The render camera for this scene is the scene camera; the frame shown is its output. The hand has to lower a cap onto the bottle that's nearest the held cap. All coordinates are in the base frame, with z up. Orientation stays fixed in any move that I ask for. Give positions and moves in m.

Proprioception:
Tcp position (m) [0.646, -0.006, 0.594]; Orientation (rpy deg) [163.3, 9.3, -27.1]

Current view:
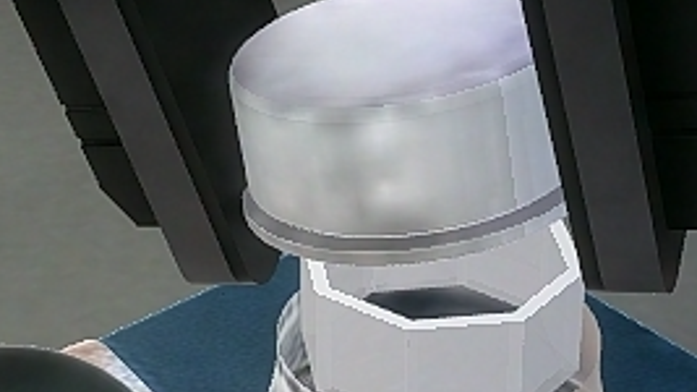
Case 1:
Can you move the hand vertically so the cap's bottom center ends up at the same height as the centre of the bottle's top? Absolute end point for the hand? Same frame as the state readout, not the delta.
[0.646, -0.006, 0.586]
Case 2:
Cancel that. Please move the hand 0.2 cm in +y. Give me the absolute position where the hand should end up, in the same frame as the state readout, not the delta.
[0.646, -0.004, 0.594]
